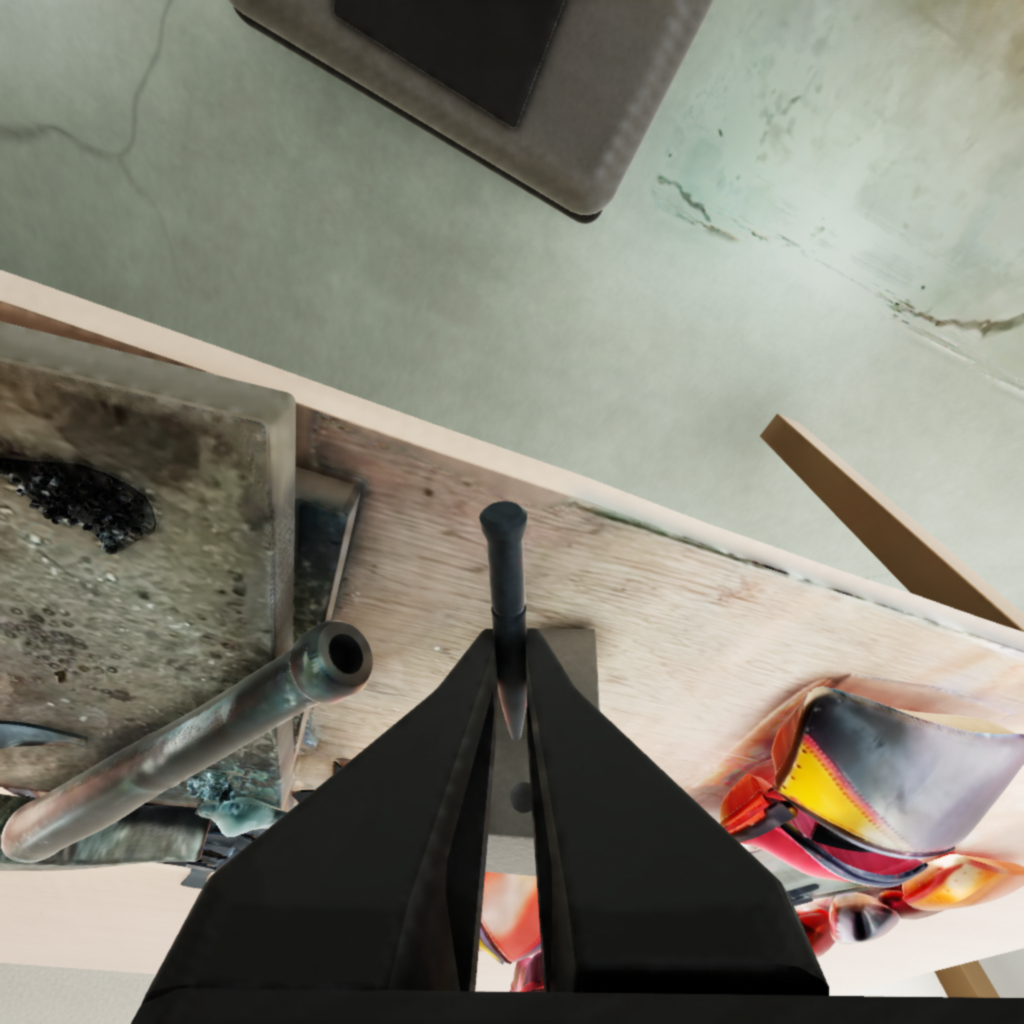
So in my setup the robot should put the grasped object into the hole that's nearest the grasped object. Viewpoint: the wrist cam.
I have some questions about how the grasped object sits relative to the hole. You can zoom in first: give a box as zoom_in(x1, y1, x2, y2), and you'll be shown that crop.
zoom_in(390, 630, 620, 860)
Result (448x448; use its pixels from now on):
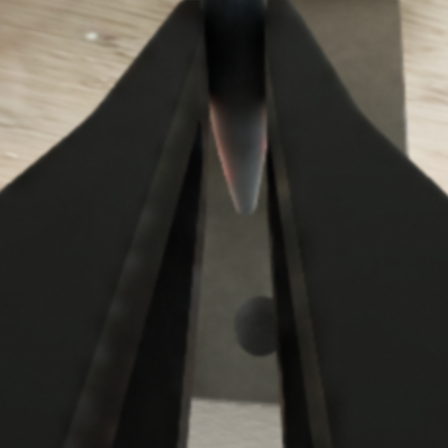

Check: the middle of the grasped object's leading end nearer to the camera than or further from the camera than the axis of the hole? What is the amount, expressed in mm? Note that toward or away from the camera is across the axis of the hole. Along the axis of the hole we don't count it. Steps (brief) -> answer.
Leading end at (245, 205), hole at (261, 325)
Gap along the axis ≈ 29.4 mm
Pushed straight in, it lands at (262, 299)
Its miss has a component of 24.8 px further from the camera
Scale that way ≈ 6.5 px/mm
Offset = 24.8 / 6.5 = 3.8 mm
Answer: 3.8 mm further

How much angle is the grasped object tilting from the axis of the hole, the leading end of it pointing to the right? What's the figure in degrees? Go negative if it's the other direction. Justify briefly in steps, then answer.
Leading end at (245, 205)
30 mm back along its center line: (238, 78)
If it were straight, that would be at (222, 80)
The difference has a component of 15.8 px to the right
At about 7.87 px/mm, that's 15.8 / 7.87 = 2.0 mm
Its back end leans asin(2.0 / 30) = 4° that way, so its leading end points to the left
Answer: -4
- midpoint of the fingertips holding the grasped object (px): (236, 36)
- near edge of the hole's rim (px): (266, 355)
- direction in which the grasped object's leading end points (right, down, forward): [0.03, 0.82, 0.58]
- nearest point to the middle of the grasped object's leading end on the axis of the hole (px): (243, 232)
